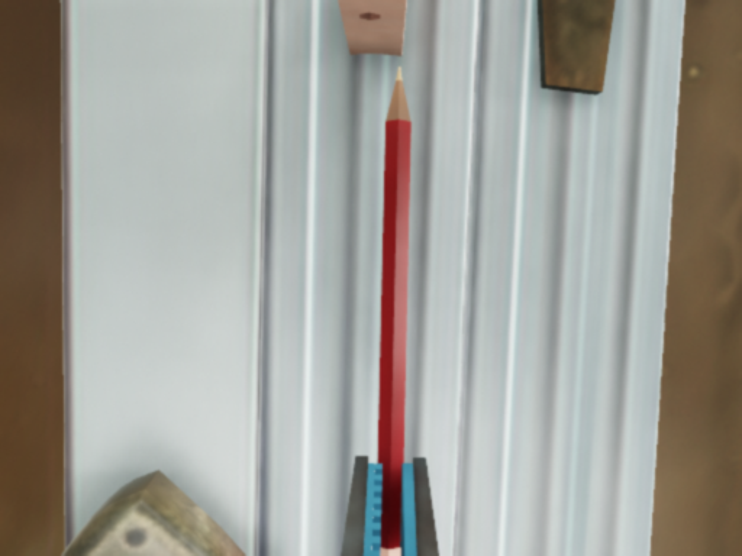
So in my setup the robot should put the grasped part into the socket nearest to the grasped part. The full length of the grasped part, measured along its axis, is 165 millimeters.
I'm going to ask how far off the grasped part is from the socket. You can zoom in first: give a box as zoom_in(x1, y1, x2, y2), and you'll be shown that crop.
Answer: zoom_in(320, 0, 510, 190)
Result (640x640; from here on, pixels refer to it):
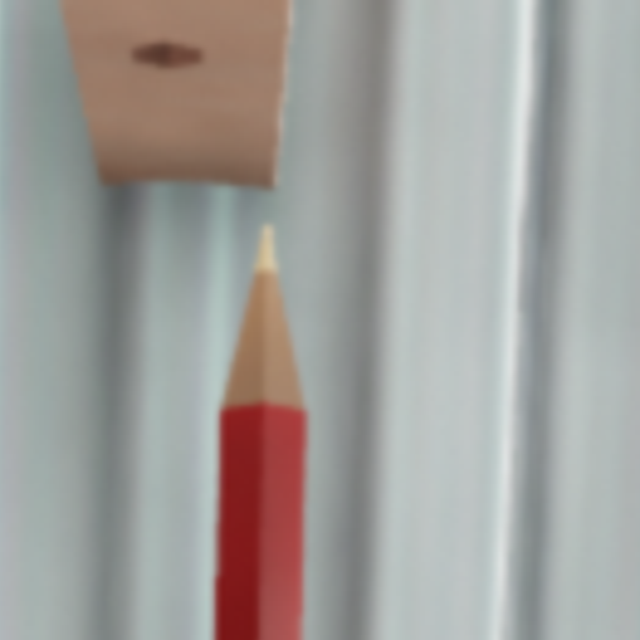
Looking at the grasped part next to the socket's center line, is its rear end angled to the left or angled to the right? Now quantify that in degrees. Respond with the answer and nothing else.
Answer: right, 1°
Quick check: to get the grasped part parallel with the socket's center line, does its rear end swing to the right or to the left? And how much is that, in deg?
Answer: left, 1°
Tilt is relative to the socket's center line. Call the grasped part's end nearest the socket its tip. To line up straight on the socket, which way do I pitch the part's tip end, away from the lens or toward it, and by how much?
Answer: Toward the lens, 7°
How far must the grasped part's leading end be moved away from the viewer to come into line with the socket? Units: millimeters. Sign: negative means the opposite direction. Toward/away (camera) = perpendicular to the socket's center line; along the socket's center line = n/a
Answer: 0
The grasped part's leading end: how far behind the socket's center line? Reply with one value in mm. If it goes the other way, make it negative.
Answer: 0
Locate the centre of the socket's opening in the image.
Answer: (167, 55)
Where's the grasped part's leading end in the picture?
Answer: (266, 226)
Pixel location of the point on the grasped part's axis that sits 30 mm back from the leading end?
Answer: (258, 584)
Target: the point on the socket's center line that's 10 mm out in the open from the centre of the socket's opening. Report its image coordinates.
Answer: (163, 179)
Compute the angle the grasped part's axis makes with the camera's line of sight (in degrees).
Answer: 69°
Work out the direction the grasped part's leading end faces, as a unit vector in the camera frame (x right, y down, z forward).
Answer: [0.02, -1.00, 0.03]
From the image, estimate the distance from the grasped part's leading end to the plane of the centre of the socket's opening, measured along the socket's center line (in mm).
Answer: 14 mm
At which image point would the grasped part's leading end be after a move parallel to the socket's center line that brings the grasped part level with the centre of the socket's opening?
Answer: (273, 57)
